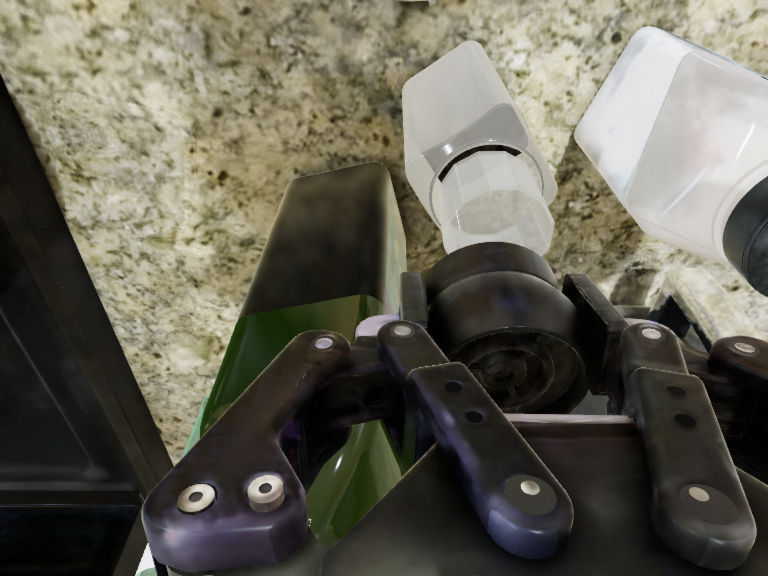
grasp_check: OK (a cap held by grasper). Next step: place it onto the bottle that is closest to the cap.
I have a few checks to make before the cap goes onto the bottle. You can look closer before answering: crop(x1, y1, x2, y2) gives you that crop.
crop(360, 140, 640, 420)
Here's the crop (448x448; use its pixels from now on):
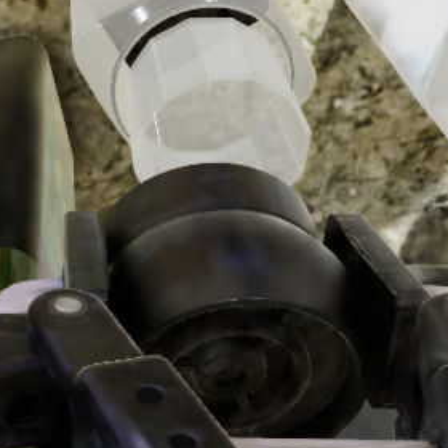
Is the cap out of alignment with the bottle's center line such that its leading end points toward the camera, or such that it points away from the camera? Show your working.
Leading end at [201, 253]
30 mm back along its center line: [225, 358]
If it were straight, that would be at [223, 354]
The difference has a component of 4.1 px away from the camera
At about 3.81 px/mm, that's 4.1 / 3.81 = 1.1 mm
Its tail end leans asin(1.1 / 30) = 2° that way, so its leading end points toward the camera
Final answer: toward
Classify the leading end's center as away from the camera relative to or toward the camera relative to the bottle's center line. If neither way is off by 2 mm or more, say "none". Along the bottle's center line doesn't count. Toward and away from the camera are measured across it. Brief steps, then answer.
Leading end at [201, 253], bottle at [221, 153]
Gap along the axis ≈ 28.6 mm
Pushed straight on, it lands at [184, 179]
Its miss has a component of 16.3 px away from the camera
Scale that way ≈ 3.5 px/mm
Offset = 16.3 / 3.5 = 4.7 mm
Final answer: away
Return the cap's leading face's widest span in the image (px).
224 px
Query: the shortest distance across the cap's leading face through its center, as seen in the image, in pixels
167 px
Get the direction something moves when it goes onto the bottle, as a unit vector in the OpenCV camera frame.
[0.02, -0.60, 0.80]
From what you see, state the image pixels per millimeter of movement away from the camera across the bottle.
3.6
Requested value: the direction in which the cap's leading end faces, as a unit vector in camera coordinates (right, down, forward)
[0.00, -0.63, 0.78]
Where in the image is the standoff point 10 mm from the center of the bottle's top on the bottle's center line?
[228, 176]
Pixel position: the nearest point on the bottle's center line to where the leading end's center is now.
[243, 225]
